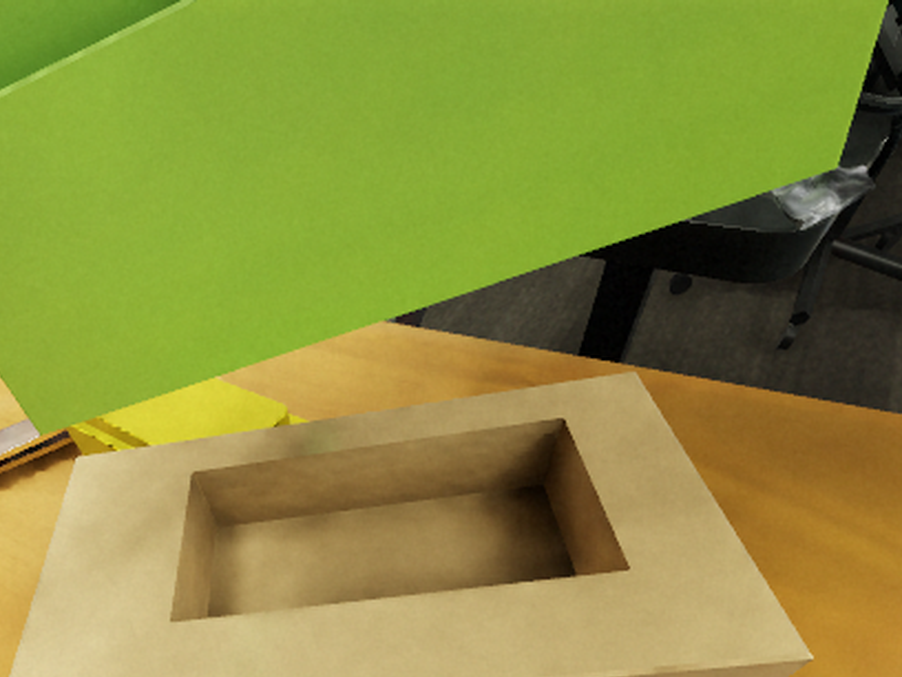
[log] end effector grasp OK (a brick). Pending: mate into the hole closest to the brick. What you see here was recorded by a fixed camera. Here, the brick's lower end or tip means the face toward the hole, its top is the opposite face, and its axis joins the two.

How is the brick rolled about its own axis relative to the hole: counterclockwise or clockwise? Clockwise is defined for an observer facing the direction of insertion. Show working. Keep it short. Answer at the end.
Across its lower end, its midline runs from (91, 378) to (712, 161)
Matched to the hole, that would run from (93, 375) to (718, 161)
So it's rolled about 2° counterclockwise
Answer: counterclockwise
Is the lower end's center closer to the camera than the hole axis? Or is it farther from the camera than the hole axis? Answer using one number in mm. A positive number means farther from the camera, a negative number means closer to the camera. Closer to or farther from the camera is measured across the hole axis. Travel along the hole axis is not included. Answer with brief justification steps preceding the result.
Lower end at (365, 282), hole at (378, 513)
Gap along the axis ≈ 33.3 mm
Pushed straight in, it lands at (377, 515)
Its miss has a component of 1.7 px closer to the camera
Scale that way ≈ 4.7 px/mm
Offset = 1.7 / 4.7 = 0.4 mm
Answer: -0.4
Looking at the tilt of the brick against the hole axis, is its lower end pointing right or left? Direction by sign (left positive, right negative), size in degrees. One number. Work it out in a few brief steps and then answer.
Lower end at (365, 282)
10 mm back along its center line: (341, 153)
If it were straight, that would be at (358, 154)
The difference has a component of 17.6 px left
At about 11.68 px/mm, that's 17.6 / 11.68 = 1.5 mm
Its top leans asin(1.5 / 10) = 9° that way, so its lower end points right
Answer: -9
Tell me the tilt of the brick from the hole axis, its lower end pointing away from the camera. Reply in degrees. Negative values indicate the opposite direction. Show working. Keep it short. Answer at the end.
If it were straight, the brick would be seen about 65° from end-on
It's seen about 79° from end-on
Its top leans 79 - 65 = 14° farther from the camera, so its lower end points closer to the camera
Answer: -14
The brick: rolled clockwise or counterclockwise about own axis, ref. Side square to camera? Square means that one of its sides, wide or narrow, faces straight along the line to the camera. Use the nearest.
counterclockwise
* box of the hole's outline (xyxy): [170, 417, 633, 622]
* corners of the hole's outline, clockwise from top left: (189, 472), (563, 417), (633, 569), (170, 622)
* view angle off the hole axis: 44 deg
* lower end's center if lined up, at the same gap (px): (366, 280)
